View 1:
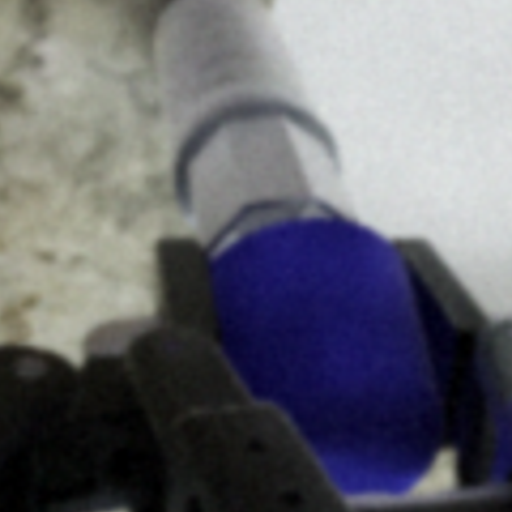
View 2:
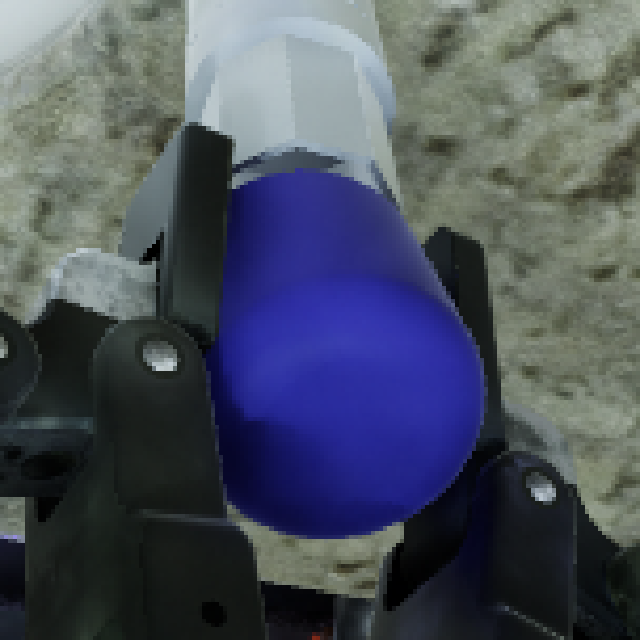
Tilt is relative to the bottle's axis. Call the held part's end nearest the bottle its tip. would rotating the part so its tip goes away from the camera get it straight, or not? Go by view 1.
yes

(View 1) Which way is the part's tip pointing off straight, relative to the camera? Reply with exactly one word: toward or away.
toward

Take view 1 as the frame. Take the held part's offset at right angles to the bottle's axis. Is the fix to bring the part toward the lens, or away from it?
Away from the lens, 2.0 mm.

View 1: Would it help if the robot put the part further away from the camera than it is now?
Yes

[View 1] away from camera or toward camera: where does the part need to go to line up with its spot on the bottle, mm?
away from camera, 2.0 mm

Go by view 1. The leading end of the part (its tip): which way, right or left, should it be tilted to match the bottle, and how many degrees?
Left, 6°

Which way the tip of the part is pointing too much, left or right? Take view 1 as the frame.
It points too much to the right.

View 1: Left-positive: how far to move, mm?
1.2 mm

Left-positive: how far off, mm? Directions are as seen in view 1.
-1.2 mm
